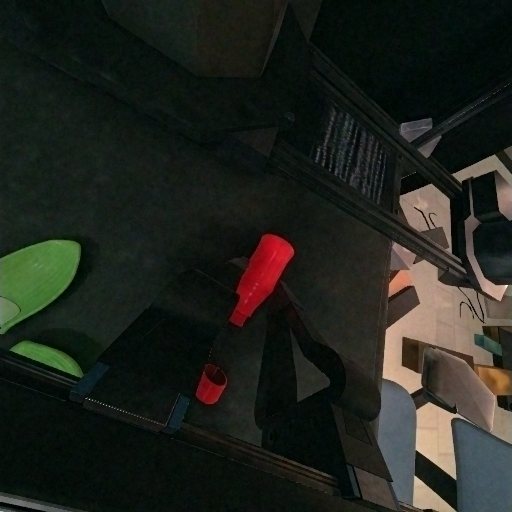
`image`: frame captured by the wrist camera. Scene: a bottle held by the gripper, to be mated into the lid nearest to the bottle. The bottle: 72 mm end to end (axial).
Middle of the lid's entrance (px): (215,374)
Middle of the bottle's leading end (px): (233,320)
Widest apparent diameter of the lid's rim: 25 px
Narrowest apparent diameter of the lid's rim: 14 px
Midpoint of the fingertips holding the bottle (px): (259,274)
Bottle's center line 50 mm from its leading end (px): (266,264)
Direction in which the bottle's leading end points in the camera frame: [-0.52, 0.83, -0.20]
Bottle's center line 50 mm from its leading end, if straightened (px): (267,264)
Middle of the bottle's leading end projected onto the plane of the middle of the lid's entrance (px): (203,369)
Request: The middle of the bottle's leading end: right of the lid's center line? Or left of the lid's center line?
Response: Left
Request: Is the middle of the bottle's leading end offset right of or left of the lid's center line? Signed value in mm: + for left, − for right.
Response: +9.0
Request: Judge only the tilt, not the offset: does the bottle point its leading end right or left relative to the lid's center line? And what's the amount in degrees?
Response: Right, 1 degree
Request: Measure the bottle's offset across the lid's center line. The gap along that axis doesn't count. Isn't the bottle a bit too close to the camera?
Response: Yes
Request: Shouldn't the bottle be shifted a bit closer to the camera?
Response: No
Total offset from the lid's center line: 9.8 mm
